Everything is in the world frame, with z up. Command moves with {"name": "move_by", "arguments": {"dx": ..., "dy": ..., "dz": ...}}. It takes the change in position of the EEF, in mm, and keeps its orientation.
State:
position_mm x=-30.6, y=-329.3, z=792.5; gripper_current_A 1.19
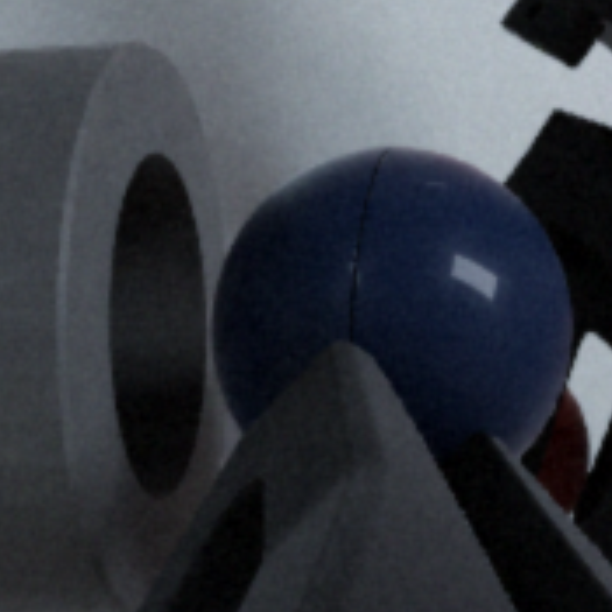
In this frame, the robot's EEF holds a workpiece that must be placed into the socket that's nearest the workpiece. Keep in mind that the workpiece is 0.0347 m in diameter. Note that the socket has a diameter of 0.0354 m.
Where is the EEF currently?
x=-30.6, y=-329.3, z=792.5
